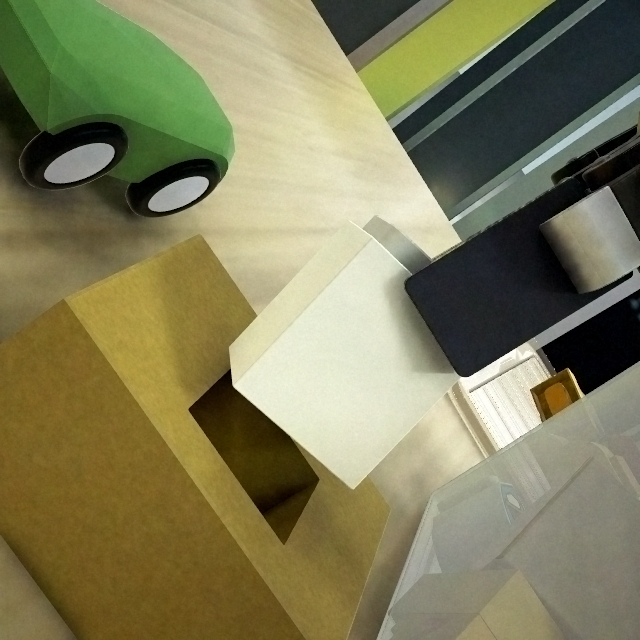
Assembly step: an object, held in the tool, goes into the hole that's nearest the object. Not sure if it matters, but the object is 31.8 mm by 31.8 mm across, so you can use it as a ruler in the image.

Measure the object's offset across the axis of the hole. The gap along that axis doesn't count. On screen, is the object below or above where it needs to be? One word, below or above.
above

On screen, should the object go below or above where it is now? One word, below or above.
below

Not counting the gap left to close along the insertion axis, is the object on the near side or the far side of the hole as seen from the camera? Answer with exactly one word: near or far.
near

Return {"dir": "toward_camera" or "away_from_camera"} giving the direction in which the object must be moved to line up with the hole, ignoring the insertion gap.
{"dir": "away_from_camera"}

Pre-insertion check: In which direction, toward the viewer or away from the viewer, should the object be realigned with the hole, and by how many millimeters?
Away from the viewer, 1 mm

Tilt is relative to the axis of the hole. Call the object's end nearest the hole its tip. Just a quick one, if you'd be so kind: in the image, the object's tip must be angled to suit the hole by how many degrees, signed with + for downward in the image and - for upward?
-15°

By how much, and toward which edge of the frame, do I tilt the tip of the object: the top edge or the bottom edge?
15° toward the top edge

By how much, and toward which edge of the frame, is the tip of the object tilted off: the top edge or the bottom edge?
15° toward the bottom edge

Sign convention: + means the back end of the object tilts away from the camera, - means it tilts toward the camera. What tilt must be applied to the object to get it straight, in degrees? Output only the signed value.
-13

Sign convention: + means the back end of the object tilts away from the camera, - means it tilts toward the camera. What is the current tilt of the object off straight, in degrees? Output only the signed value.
+13

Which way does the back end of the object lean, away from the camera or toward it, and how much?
Away from the camera, 13 degrees.
